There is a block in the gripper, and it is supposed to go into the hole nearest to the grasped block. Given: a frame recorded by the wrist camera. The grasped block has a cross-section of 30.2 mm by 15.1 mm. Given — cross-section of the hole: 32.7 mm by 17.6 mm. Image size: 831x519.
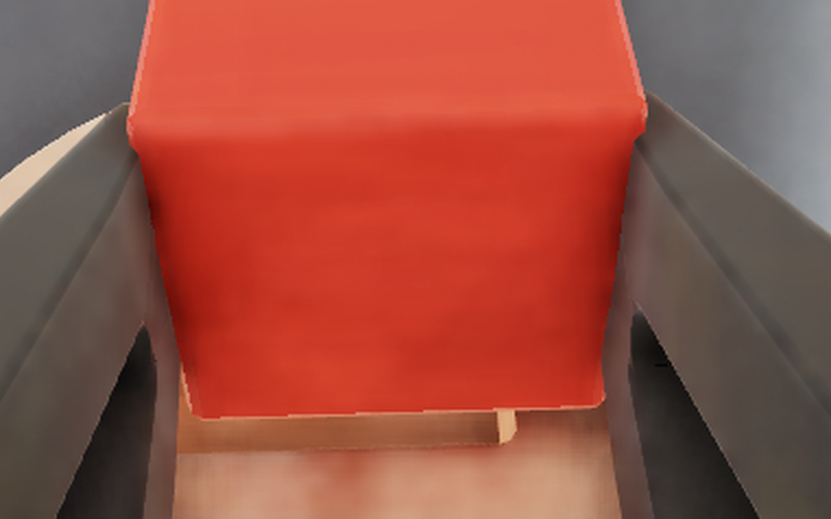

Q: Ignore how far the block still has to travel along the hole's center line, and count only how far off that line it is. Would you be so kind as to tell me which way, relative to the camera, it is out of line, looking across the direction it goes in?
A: Toward the camera
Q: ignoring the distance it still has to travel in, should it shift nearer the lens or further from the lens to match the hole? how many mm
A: further from the lens, 3.1 mm
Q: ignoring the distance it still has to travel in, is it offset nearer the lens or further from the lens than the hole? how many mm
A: nearer the lens, 3.1 mm
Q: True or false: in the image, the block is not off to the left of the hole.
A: True
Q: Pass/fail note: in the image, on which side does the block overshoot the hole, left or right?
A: Right
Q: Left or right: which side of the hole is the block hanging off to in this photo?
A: right
